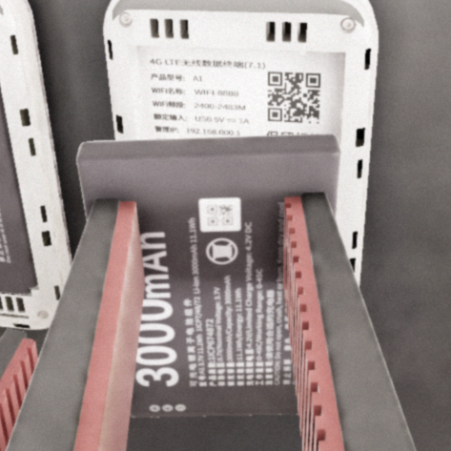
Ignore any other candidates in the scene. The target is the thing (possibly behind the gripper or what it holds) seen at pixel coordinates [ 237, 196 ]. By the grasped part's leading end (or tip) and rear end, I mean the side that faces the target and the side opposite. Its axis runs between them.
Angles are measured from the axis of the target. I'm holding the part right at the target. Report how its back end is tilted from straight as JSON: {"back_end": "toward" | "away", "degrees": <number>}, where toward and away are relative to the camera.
{"back_end": "away", "degrees": 3.1}
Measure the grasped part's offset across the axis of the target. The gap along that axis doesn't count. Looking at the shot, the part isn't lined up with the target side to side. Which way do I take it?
Left
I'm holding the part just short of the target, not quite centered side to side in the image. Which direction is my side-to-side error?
Rightward.
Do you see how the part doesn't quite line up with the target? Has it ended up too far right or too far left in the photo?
It's ended up too far right.
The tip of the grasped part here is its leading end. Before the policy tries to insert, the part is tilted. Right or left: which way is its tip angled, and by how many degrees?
Left, 12.2 degrees
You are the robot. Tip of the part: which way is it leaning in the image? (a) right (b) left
b
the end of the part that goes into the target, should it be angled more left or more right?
right
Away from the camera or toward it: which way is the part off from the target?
away
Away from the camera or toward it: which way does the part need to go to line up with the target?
toward
